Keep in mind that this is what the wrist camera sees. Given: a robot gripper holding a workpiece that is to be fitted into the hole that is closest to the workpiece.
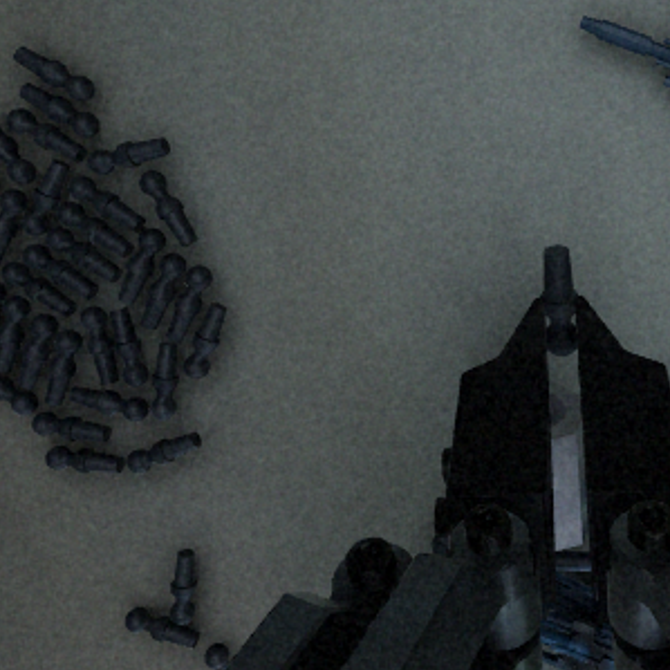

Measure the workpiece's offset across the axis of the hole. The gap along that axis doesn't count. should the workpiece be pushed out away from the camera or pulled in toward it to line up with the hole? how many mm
pushed out away from the camera, 3.4 mm

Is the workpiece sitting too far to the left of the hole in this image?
No

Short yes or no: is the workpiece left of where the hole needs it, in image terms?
No
